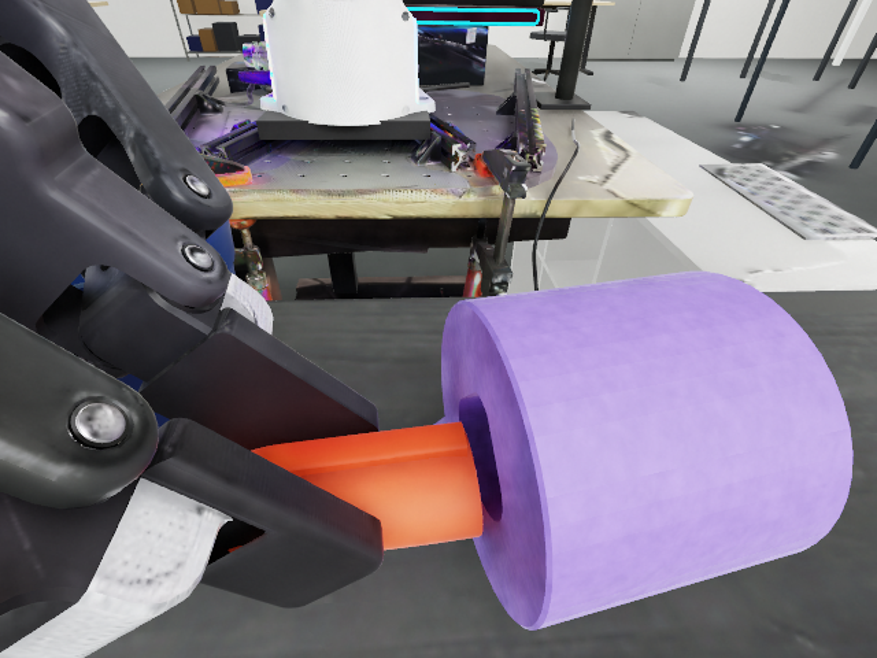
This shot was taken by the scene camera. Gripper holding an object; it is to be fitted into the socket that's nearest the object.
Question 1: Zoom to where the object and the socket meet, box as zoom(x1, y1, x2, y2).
zoom(300, 380, 560, 640)
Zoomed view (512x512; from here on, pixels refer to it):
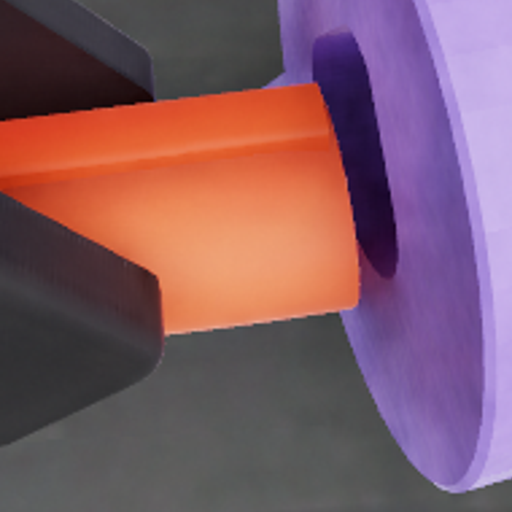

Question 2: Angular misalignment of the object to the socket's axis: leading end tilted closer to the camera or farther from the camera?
closer

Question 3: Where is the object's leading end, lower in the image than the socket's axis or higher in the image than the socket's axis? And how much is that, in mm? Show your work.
Leading end at (334,182), socket at (349,141)
Gap along the axis ≈ 1.5 mm
Pushed straight in, it lands at (349,179)
Its miss has a component of 36.8 px down in the image
Scale that way ≈ 11.0 px/mm
Offset = 36.8 / 11.0 = 3.3 mm
Answer: lower, 3.3 mm

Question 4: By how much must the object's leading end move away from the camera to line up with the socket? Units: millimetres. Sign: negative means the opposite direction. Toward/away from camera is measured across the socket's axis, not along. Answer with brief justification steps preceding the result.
Leading end at (334,182), socket at (349,141)
Gap along the axis ≈ 1.5 mm
Pushed straight in, it lands at (349,179)
Its miss has a component of 8.4 px farther from the camera
Scale that way ≈ 2.45 px/mm
Offset = 8.4 / 2.45 = 3.4 mm
Answer: -3.4

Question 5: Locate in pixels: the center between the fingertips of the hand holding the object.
(84,235)

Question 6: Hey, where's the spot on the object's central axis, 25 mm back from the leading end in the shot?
(70,218)

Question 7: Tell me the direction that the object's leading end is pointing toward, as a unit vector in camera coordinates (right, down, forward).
[0.99, -0.10, 0.11]

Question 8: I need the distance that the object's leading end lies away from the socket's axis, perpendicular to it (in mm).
4.8 mm
